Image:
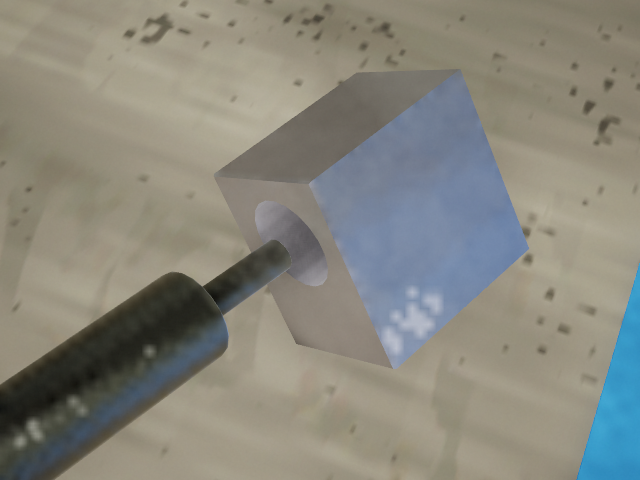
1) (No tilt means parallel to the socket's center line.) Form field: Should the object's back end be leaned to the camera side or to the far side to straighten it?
The back end should be leaned 3° to the far side.
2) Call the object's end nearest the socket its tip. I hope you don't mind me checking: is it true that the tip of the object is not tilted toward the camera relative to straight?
Yes
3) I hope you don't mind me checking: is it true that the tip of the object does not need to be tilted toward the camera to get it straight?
No
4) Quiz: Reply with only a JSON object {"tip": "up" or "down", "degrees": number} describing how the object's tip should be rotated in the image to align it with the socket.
{"tip": "up", "degrees": 2}
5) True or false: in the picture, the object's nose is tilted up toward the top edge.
False
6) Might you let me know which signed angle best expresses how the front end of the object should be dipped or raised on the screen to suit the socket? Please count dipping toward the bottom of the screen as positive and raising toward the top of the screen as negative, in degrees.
-2°
